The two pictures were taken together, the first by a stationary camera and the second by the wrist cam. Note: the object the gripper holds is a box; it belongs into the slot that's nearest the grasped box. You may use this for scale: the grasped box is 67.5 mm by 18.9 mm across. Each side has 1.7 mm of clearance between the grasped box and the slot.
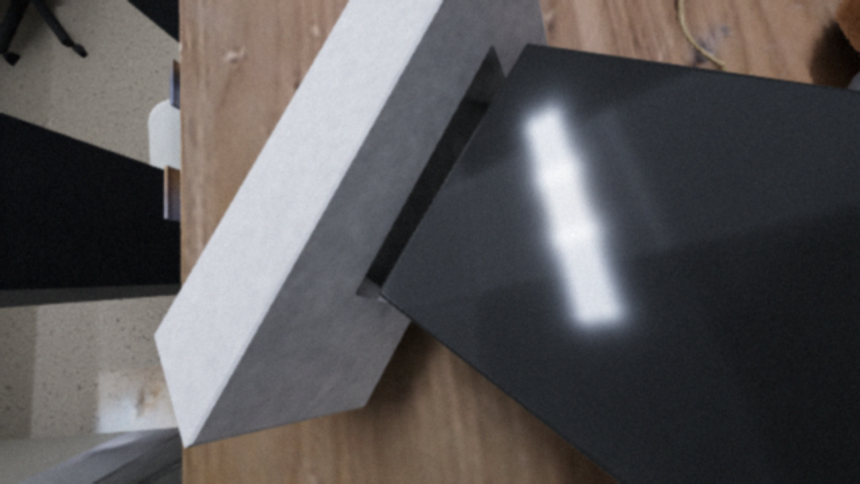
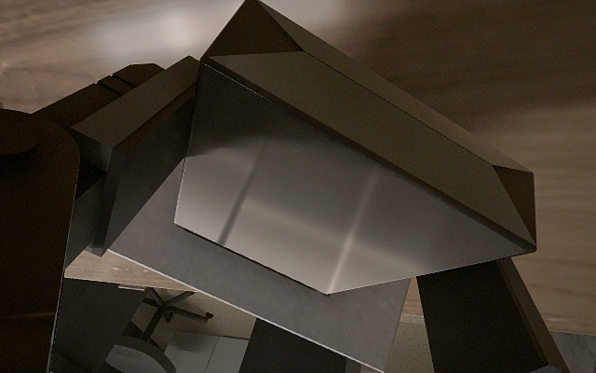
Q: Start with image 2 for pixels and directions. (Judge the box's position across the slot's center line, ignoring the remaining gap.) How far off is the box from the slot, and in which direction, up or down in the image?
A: 1.1 mm down
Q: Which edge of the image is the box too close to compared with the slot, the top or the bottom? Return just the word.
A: bottom
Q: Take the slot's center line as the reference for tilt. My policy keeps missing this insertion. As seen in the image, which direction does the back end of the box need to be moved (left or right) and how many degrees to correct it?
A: Left, 6 degrees
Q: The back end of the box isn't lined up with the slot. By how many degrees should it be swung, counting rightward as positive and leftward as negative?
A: -6°
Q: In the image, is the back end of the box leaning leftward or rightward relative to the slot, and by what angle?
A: Rightward, 6°
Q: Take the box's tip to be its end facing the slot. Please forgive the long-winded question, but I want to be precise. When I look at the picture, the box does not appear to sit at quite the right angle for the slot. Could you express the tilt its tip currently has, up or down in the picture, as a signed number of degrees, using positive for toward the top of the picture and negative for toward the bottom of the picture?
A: -7°
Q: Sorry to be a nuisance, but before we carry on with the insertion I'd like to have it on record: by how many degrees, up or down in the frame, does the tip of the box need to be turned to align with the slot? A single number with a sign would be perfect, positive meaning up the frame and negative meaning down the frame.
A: +7°
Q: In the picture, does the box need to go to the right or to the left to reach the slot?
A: It needs to go to the right.
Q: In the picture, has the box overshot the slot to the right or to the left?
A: It has overshot to the left.
